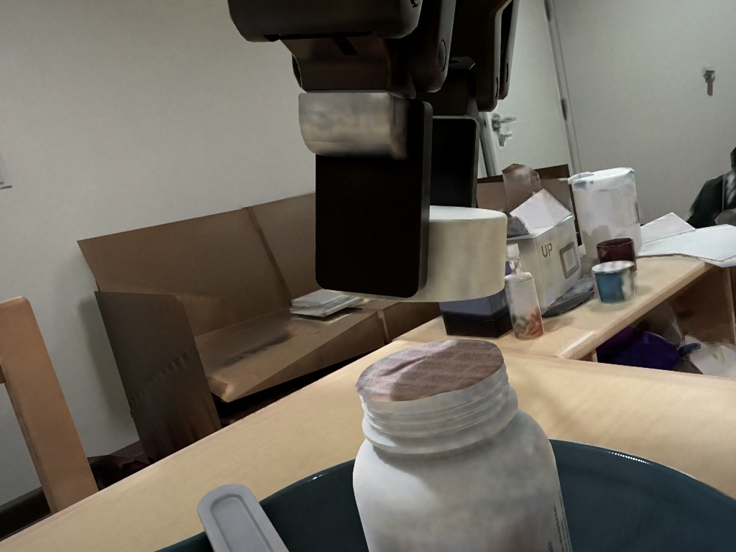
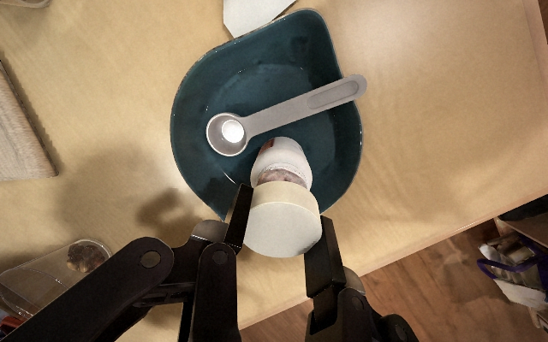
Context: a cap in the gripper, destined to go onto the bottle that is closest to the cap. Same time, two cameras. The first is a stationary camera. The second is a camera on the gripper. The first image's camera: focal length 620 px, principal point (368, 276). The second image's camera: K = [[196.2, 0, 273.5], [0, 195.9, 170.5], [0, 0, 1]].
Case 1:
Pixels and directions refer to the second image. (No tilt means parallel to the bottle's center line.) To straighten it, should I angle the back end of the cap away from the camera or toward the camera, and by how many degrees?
Toward the camera, 13.9 degrees

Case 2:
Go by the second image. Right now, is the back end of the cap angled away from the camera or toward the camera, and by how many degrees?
Away from the camera, 13.9 degrees
